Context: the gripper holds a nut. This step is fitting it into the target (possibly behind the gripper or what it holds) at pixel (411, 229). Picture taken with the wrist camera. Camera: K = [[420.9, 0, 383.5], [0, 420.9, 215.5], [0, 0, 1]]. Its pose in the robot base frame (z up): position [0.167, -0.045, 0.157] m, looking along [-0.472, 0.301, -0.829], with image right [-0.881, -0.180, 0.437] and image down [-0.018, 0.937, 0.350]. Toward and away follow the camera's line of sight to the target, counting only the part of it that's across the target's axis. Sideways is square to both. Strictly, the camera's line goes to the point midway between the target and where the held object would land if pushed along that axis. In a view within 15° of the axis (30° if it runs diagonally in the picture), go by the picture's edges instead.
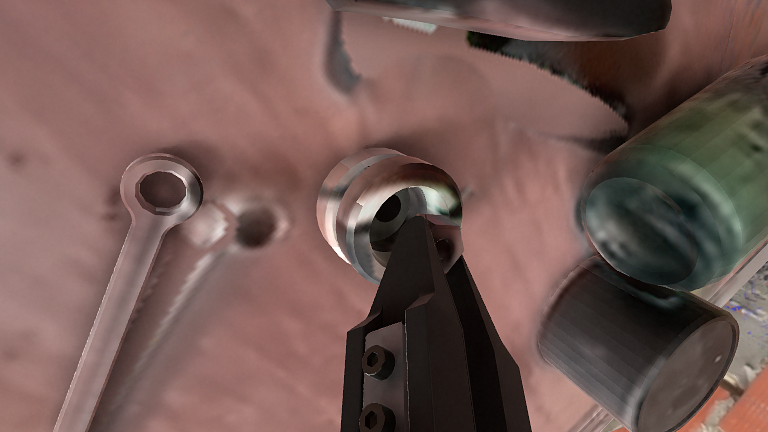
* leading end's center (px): x=422, y=236
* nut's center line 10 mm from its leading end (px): x=442, y=251
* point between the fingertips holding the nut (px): x=433, y=226
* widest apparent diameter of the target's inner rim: 90 px
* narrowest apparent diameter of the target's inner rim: 71 px
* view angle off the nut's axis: 40 degrees
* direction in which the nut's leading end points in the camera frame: [-0.45, -0.34, 0.83]
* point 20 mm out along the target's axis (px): x=451, y=261
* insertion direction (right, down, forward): [-0.44, -0.35, 0.83]
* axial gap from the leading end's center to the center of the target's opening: 3.3 mm
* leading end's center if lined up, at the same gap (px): x=416, y=234
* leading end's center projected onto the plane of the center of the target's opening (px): x=416, y=232
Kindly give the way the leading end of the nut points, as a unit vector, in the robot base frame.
[0.01, 0.01, -1.00]
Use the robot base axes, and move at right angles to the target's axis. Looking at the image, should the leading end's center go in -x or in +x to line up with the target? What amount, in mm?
+x, 1.9 mm
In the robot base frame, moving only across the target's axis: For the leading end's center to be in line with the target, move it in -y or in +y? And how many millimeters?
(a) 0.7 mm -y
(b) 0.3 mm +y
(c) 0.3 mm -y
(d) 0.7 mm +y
a
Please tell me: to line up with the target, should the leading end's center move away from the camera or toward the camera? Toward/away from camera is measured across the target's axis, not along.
toward
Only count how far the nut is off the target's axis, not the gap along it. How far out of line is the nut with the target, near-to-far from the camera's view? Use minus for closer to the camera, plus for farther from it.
+1.9 mm
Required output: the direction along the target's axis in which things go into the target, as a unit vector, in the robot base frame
[0.00, 0.00, -1.00]
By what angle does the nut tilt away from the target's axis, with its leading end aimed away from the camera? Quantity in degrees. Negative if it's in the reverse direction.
0
